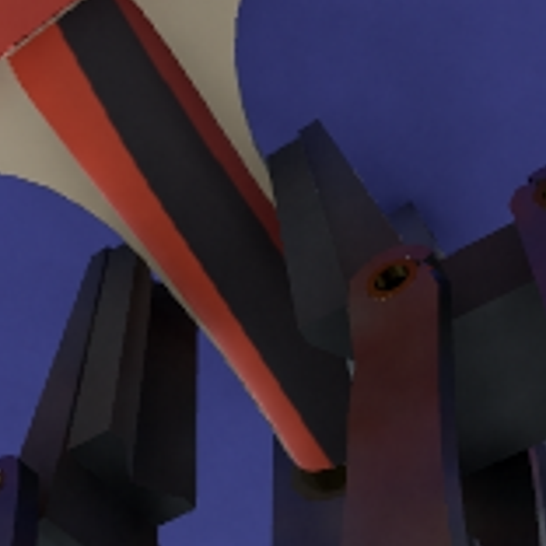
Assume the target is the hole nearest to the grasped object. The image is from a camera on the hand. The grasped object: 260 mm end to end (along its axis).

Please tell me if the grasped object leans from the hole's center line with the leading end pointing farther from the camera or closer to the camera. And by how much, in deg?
4° farther

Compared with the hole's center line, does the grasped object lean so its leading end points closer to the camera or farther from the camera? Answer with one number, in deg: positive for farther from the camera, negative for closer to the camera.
4

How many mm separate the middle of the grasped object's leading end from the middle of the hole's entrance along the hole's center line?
4.8 mm

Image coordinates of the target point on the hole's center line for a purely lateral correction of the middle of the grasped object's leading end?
(357, 423)

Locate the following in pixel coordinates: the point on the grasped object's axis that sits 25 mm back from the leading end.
(300, 345)

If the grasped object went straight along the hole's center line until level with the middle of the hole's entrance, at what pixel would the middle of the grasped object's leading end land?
(367, 436)

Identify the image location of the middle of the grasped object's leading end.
(356, 422)

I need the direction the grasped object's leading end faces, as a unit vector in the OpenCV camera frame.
[0.54, 0.73, 0.41]

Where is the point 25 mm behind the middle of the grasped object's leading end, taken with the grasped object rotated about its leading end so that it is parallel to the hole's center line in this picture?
(296, 343)

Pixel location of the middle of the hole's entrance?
(367, 437)

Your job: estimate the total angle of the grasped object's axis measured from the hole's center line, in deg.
4
